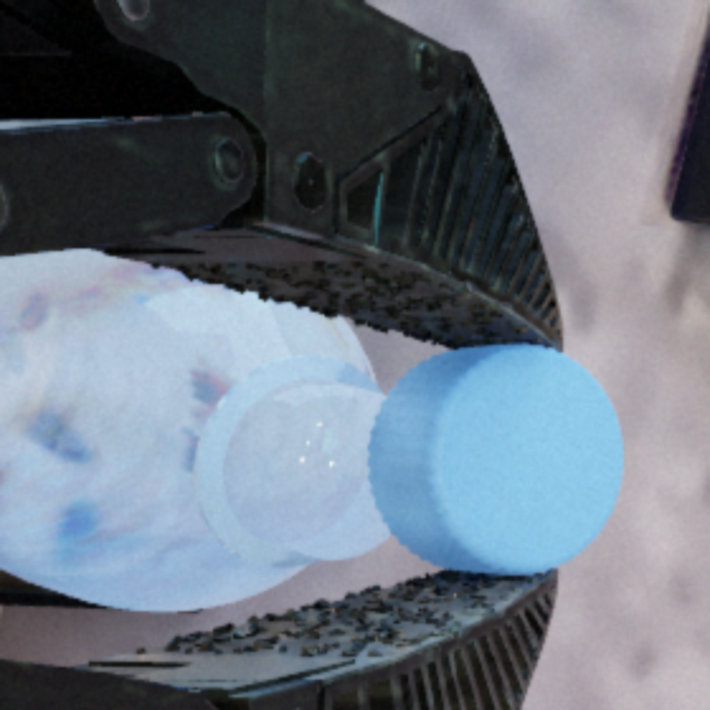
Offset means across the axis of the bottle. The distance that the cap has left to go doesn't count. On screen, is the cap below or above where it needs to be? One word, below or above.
above
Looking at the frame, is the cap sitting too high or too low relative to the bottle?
Too high
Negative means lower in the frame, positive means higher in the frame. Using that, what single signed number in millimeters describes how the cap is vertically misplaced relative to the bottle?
+6.7 mm
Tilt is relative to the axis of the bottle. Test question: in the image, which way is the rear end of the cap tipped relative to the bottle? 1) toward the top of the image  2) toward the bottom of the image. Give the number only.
1
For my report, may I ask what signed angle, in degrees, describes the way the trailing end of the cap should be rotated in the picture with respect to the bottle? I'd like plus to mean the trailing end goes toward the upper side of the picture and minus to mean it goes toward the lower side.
-9°
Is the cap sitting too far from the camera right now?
No
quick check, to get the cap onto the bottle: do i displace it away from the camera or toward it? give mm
away from the camera, 2.3 mm
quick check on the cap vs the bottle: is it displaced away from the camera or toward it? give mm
toward the camera, 2.3 mm
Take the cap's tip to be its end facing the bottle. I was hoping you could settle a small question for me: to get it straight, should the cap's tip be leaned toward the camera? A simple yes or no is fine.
Yes
